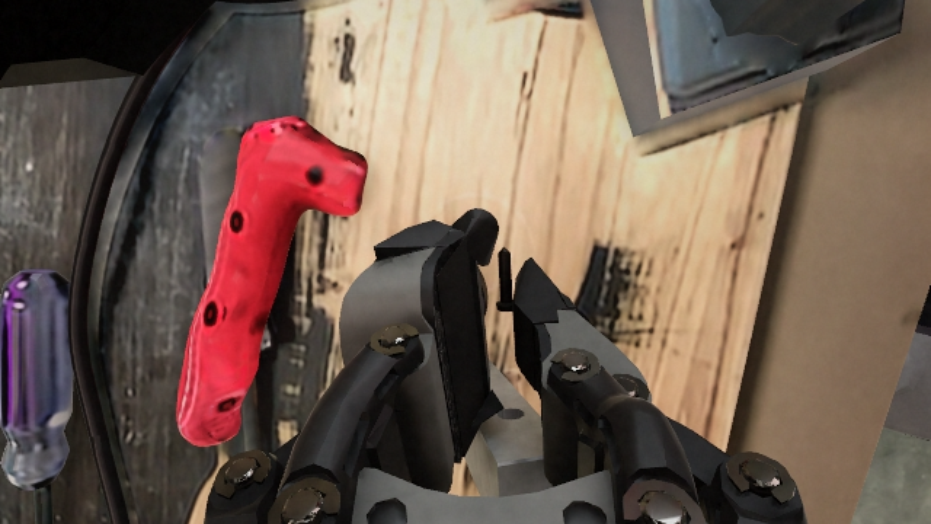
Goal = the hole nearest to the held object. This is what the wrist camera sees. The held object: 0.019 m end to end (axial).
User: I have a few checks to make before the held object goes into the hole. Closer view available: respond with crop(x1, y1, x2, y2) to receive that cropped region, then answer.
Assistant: crop(430, 180, 710, 460)
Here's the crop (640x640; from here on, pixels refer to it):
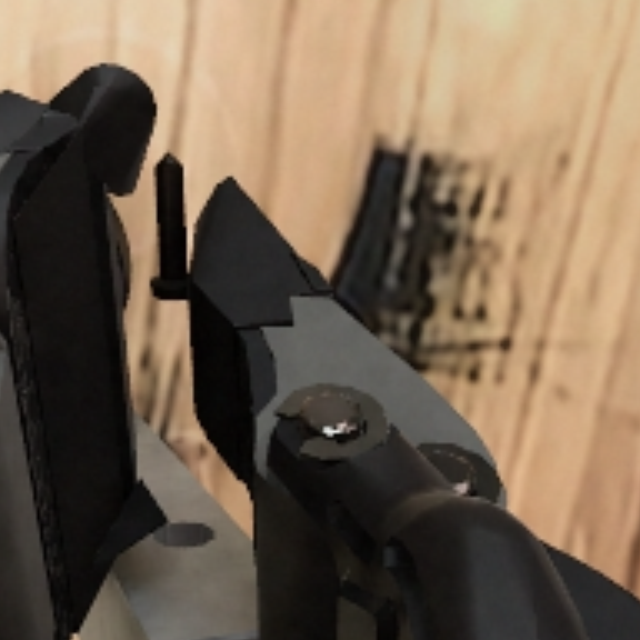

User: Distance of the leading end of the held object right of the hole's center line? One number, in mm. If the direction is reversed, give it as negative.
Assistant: 1

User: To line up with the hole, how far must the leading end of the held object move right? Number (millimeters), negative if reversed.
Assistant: -1

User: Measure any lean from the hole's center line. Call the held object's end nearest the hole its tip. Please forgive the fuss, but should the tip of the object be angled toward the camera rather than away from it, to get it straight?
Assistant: Yes

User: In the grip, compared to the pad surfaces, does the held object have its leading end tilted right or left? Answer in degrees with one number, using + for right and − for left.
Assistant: -1
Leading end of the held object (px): [175, 294]
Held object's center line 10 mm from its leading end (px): [171, 220]
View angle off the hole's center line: 67°

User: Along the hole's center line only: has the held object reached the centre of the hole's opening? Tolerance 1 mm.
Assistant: No
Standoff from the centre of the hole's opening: 32 mm
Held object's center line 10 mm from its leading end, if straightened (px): [171, 218]
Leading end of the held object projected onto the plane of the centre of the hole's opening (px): [188, 534]
